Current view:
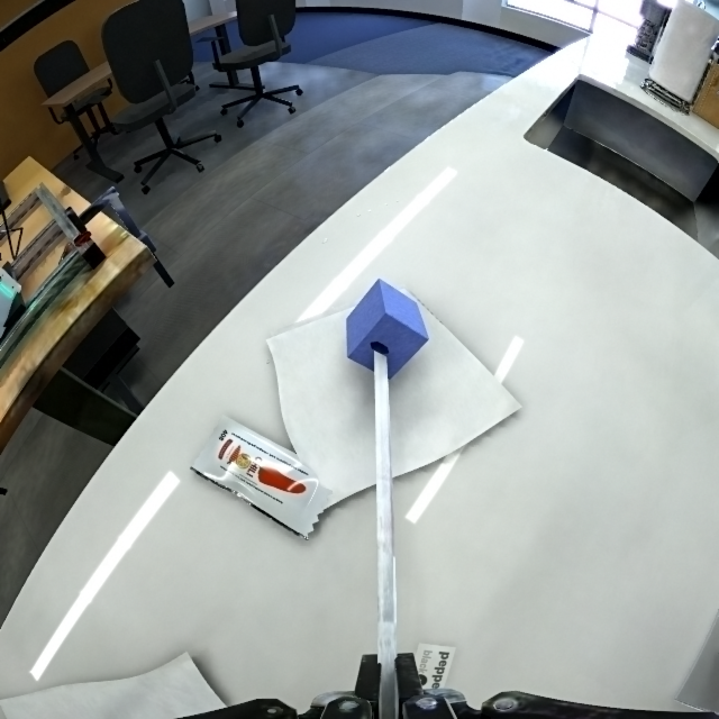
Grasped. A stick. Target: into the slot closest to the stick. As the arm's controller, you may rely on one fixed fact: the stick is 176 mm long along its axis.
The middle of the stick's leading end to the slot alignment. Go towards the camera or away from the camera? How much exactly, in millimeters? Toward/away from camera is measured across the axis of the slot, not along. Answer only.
Towards, 2.3 mm
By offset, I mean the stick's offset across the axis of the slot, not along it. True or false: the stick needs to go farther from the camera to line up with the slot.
False
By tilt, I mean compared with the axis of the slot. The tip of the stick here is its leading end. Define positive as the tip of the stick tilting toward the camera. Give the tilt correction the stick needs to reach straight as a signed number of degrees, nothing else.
-7
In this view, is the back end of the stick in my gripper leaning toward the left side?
Yes
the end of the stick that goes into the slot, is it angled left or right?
right
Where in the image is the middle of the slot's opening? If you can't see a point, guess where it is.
[379, 347]
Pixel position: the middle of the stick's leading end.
[380, 353]
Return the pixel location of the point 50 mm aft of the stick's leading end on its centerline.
[383, 432]
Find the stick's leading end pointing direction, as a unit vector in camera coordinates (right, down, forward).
[0.01, -0.72, 0.70]
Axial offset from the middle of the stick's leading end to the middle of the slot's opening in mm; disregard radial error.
2.3 mm
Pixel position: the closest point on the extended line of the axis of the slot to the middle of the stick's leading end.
[380, 350]
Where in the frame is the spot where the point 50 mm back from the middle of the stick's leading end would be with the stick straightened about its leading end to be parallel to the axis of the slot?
[389, 423]
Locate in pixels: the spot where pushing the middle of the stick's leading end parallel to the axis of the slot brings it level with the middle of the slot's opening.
[379, 351]
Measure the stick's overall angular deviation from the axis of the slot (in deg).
8°
